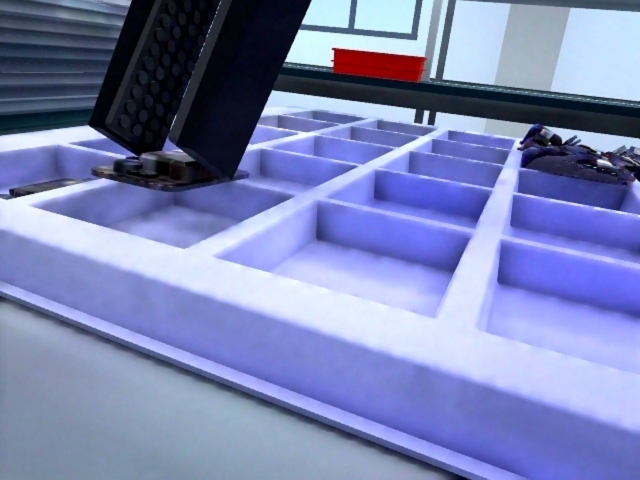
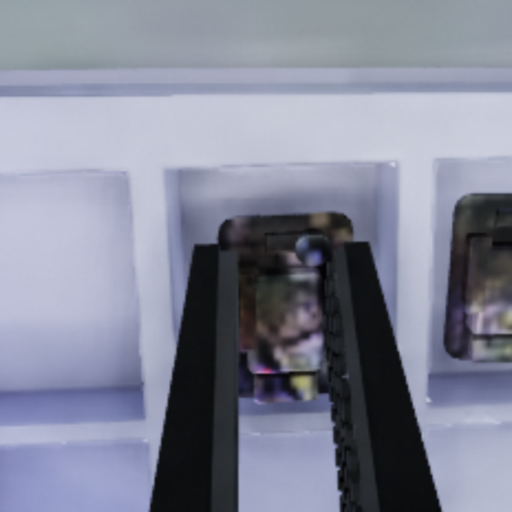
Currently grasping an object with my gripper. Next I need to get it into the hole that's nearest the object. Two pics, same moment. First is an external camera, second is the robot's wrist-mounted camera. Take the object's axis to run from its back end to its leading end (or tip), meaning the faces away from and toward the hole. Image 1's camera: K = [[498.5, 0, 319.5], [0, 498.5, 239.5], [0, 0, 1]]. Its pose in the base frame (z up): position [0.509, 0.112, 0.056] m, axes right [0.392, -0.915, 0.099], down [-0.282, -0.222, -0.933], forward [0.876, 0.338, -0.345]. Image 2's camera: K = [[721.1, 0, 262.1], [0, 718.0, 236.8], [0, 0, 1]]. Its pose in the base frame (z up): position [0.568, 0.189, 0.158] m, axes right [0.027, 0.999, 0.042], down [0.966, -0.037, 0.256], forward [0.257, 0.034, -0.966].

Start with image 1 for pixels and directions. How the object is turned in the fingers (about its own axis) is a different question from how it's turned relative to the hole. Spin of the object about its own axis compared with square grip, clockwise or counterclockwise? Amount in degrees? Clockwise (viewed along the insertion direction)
2 degrees counterclockwise

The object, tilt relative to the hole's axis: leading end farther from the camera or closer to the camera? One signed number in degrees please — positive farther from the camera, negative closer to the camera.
-3
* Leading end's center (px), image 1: (177, 175)
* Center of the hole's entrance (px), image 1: (177, 199)
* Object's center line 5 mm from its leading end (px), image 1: (178, 157)
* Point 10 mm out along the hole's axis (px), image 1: (177, 164)
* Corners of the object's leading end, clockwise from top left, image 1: (83, 173), (182, 162), (254, 176), (170, 193)
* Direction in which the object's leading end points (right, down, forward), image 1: [-0.13, 0.95, 0.28]
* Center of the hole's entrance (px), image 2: (284, 294)
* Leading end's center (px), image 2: (287, 307)
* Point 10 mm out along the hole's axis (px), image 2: (288, 311)
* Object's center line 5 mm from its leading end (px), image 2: (289, 317)
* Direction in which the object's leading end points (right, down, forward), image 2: [-0.04, -0.33, 0.94]
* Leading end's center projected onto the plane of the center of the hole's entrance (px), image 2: (285, 295)
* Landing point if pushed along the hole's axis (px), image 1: (177, 199)
